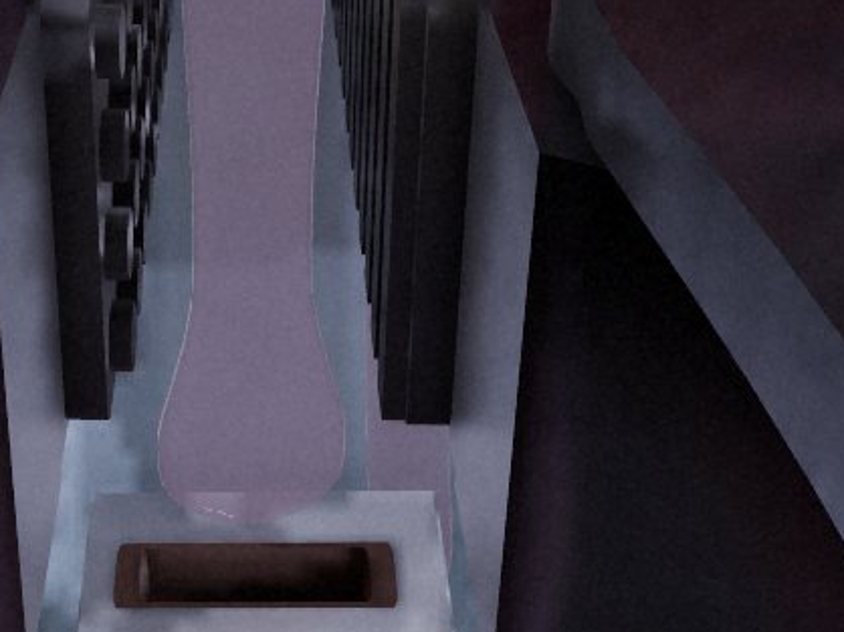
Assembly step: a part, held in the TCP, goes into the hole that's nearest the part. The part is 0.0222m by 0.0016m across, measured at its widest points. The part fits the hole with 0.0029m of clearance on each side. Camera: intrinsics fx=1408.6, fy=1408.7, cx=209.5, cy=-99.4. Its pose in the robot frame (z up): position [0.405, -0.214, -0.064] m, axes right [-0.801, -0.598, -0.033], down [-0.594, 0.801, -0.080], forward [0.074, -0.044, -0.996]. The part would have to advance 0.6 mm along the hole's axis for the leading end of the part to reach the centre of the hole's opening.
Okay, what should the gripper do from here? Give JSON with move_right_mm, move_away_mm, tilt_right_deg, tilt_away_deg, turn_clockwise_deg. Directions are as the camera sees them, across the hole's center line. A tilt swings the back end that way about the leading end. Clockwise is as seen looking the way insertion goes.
{"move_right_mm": 0.2, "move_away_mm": -7.5, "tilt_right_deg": -1, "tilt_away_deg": 12, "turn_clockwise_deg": 4}
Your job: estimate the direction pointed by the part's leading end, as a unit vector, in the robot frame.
[-0.43, 0.58, -0.69]
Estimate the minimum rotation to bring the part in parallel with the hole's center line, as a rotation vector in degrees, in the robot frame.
[9, 8, 1]
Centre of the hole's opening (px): (254, 574)
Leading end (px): (251, 518)
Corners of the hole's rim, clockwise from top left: (141, 548), (368, 547), (372, 601), (137, 602)
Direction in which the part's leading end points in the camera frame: [0.02, 0.77, 0.63]
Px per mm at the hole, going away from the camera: 7.3
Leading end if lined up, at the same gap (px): (254, 571)
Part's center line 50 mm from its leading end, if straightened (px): (238, 206)
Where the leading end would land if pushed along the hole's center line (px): (251, 521)
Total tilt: 12 degrees
